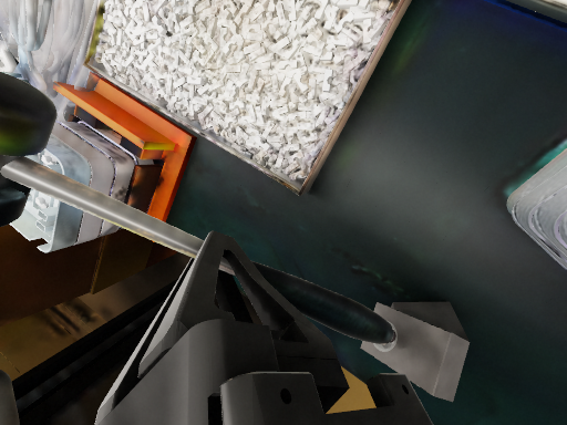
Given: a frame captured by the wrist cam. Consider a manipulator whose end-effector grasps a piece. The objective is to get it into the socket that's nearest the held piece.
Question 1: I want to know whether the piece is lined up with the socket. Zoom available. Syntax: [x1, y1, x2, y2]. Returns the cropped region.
[320, 290, 440, 410]
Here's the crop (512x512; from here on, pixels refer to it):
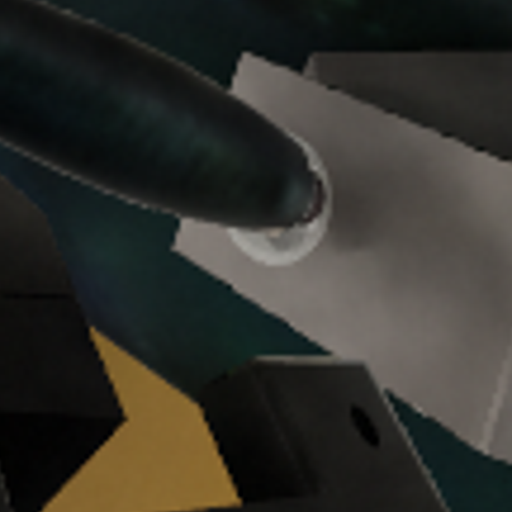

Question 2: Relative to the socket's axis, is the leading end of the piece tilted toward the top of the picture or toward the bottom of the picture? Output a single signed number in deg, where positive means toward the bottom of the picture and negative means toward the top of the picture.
0

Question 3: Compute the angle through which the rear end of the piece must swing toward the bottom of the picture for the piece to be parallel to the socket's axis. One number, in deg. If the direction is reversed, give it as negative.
0

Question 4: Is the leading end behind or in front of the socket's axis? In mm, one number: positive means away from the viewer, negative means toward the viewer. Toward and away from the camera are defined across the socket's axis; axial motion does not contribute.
-13.6

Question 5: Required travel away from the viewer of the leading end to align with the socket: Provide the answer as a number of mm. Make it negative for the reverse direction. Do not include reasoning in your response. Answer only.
13.6

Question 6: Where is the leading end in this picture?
(303, 196)

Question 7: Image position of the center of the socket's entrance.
(272, 195)

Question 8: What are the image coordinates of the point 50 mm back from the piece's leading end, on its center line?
(122, 115)

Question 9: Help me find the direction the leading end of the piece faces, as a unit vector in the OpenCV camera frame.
[0.77, 0.47, 0.43]

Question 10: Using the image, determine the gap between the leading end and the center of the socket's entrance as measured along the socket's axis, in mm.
10.6 mm

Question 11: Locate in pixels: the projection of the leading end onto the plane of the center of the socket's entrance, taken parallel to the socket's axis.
(336, 211)

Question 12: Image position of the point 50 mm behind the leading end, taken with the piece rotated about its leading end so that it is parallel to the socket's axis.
(123, 118)

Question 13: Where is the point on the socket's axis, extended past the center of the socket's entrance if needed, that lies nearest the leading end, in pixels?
(239, 181)
